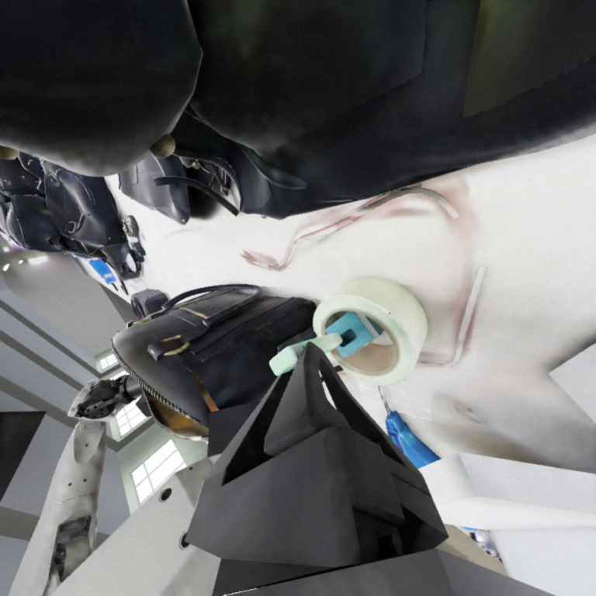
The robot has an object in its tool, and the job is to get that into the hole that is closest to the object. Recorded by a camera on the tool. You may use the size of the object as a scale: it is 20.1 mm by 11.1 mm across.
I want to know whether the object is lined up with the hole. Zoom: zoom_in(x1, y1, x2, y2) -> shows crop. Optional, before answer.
zoom_in(290, 290, 390, 390)
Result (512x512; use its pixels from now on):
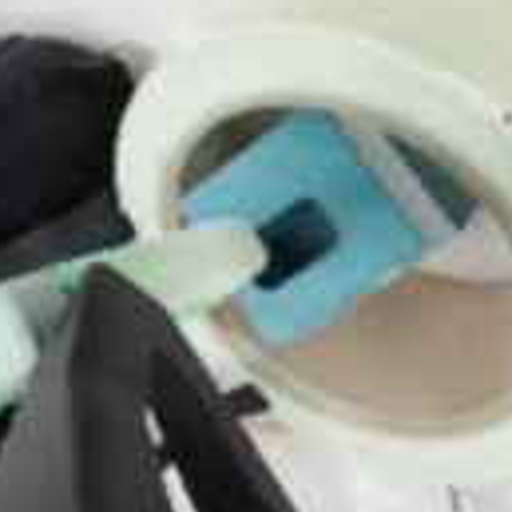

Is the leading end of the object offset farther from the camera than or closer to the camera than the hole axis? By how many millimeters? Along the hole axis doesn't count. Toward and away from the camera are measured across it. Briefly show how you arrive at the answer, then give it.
Leading end at (216, 264), hole at (286, 244)
Gap along the axis ≈ 21.0 mm
Pushed straight in, it lands at (256, 256)
Its miss has a component of 32.3 px farther from the camera
Scale that way ≈ 4.66 px/mm
Offset = 32.3 / 4.66 = 6.9 mm
Answer: Farther, 6.9 mm

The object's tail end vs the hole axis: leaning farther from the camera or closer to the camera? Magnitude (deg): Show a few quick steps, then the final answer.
If it were straight, the object would be seen about 23° from end-on
It's seen about 21° from end-on
Its tail end leans 23 - 21 = 2° closer to the camera, so its leading end points farther from the camera
Answer: Closer, 2°

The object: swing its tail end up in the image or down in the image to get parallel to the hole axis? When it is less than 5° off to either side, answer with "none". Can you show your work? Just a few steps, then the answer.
Leading end at (216, 264)
50 mm back along its center line: (100, 310)
If it were straight, that would be at (85, 291)
The difference has a component of 20.8 px down in the image
At about 7.04 px/mm, that's 20.8 / 7.04 = 3.0 mm
Its tail end leans asin(3.0 / 50) = 3° that way, so its leading end points up in the image
Answer: none

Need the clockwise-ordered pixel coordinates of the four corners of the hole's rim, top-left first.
(230, 247), (309, 190), (345, 240), (263, 297)

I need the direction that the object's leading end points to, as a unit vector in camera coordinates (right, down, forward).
[0.49, 0.06, 0.87]
